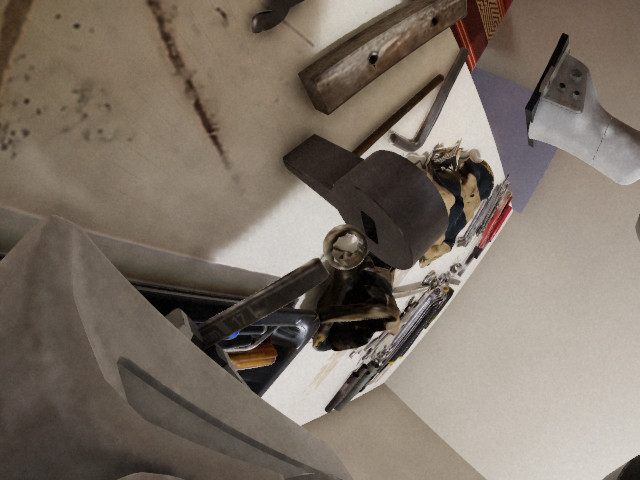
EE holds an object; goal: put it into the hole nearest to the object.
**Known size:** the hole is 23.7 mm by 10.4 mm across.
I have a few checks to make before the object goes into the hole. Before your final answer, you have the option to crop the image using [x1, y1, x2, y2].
[200, 190, 390, 380]
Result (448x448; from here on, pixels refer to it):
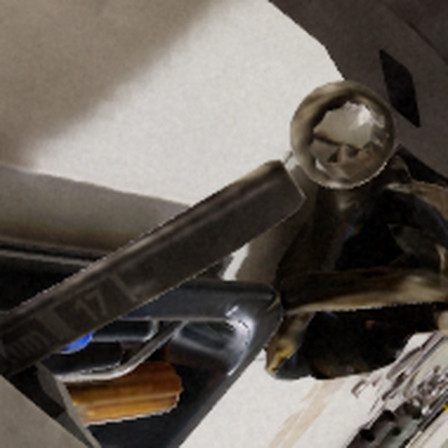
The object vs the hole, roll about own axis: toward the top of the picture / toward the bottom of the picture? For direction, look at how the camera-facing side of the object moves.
up
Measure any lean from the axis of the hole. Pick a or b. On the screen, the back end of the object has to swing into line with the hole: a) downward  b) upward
a
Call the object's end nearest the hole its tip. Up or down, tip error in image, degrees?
Down 10°
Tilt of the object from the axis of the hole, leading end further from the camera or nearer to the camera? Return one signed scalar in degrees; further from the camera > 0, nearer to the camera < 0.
-8
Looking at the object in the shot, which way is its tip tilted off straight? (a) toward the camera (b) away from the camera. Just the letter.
a
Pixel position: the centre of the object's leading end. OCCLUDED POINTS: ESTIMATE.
[386, 106]
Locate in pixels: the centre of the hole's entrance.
[400, 90]
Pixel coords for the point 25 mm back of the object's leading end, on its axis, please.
[285, 169]
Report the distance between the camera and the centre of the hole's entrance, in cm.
17.1 cm
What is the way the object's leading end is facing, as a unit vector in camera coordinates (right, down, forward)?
[0.85, -0.52, 0.04]
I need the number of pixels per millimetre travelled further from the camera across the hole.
1.5
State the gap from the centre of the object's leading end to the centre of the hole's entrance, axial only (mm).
6.7
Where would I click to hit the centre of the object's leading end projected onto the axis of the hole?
[378, 109]
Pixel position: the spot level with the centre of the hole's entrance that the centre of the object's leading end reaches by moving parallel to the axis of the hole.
[409, 86]
